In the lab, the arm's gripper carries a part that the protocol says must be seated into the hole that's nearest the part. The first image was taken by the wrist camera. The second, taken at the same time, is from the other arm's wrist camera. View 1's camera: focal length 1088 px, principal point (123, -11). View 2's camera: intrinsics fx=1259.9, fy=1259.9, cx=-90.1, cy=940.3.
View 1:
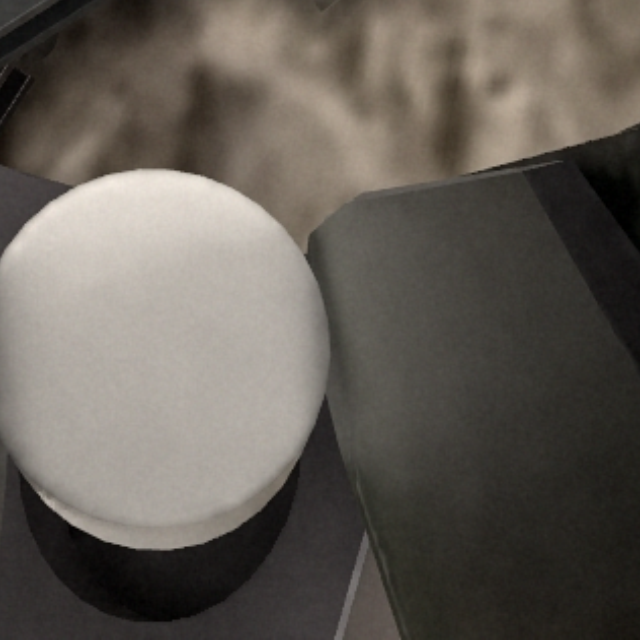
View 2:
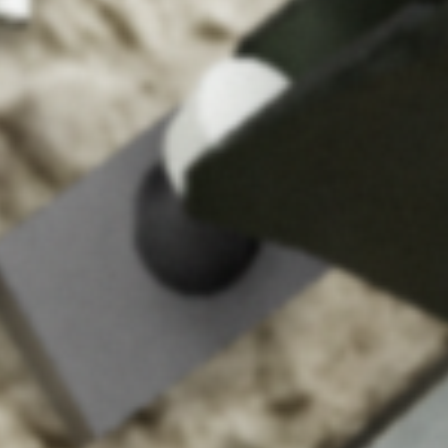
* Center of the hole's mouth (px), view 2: (199, 221)
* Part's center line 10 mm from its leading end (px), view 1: (153, 346)
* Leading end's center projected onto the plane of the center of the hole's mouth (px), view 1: (206, 401)
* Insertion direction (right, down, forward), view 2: [-0.13, -0.24, 0.96]
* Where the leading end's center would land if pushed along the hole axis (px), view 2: (202, 187)
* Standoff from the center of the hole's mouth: 12.4 mm
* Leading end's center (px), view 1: (155, 375)
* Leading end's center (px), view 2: (221, 169)
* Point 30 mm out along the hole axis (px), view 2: (247, 178)
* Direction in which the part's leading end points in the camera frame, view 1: [0.04, 0.55, 0.83]
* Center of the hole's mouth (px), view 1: (152, 441)
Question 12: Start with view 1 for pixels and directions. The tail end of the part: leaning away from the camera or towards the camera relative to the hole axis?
Towards
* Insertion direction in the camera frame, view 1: [0.46, 0.48, 0.75]
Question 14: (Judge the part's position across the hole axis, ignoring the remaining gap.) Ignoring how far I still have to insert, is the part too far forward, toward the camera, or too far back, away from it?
It's too far forward.
